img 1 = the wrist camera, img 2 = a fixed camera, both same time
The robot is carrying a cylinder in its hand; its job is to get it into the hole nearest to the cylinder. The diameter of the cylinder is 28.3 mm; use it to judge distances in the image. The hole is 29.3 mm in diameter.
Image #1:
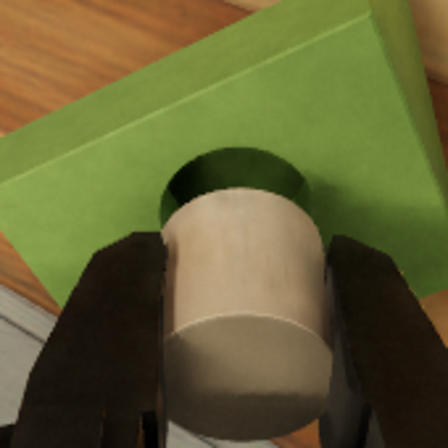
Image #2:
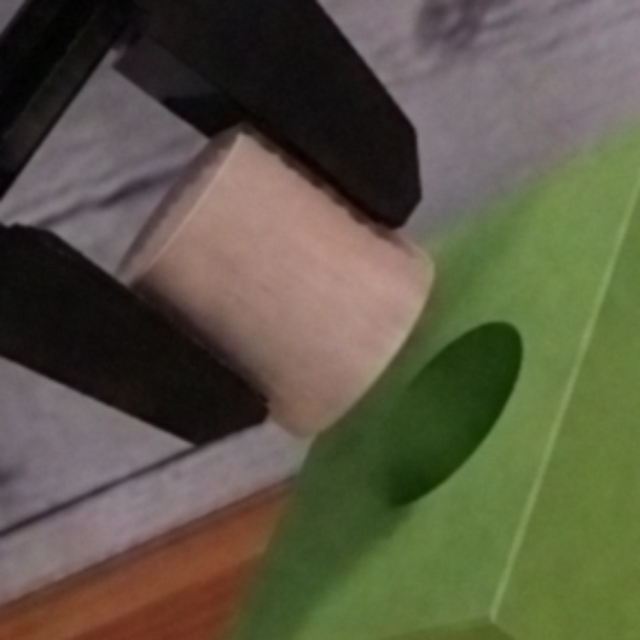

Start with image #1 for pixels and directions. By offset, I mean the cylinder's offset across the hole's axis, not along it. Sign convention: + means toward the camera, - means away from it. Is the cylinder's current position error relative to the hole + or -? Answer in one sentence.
The error is +.
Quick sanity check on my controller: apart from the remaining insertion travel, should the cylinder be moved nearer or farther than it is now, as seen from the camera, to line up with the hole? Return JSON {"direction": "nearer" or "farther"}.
{"direction": "farther"}
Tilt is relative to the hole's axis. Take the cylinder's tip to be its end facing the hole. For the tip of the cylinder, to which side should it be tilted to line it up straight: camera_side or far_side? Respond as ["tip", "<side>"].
["tip", "far_side"]
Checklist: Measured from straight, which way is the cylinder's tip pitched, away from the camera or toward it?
The tip is pitched 4.1° toward the camera.
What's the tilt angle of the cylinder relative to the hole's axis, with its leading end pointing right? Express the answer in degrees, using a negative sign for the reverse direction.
0.6
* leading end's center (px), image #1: (238, 253)
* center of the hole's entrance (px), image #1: (236, 215)
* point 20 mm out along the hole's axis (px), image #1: (239, 280)
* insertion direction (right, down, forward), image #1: [0.06, -0.60, 0.80]
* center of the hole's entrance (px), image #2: (441, 412)
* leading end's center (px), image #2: (361, 347)
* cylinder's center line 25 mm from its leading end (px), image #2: (203, 226)
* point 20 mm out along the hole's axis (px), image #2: (327, 324)
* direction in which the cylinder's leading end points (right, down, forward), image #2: [0.77, 0.56, 0.31]
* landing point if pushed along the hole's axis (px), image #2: (448, 415)
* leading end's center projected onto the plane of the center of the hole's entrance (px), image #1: (236, 205)
